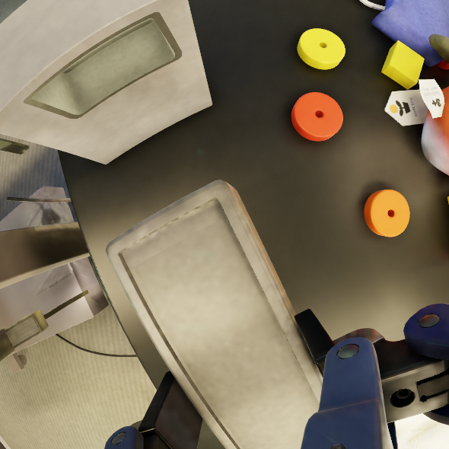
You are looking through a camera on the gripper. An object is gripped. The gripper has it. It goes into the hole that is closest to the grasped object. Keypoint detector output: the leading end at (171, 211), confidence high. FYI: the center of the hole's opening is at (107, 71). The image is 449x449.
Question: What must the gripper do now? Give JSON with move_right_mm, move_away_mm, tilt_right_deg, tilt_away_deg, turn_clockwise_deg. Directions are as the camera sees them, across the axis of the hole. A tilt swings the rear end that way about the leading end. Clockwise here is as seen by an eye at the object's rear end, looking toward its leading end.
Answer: {"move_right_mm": -0.4, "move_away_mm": -6.2, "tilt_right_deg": 0, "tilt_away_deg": 2, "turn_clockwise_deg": 0}
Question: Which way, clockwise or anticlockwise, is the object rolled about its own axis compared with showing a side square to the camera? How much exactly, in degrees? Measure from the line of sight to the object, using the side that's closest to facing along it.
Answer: Anticlockwise, 13 degrees
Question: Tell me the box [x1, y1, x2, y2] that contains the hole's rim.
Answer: [31, 14, 176, 119]
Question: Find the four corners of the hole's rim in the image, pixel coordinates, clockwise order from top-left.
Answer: (31, 97), (158, 14), (176, 58), (74, 119)
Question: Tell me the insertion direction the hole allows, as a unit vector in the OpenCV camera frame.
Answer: [-0.43, -0.87, -0.26]
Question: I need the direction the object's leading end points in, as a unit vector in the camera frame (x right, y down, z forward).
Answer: [-0.43, -0.87, -0.23]
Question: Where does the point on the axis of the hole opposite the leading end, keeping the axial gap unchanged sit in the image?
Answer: (169, 209)
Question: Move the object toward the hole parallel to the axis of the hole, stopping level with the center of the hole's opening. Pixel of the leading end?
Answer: (111, 78)
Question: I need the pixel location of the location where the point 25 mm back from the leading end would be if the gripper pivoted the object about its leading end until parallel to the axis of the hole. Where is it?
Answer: (201, 270)
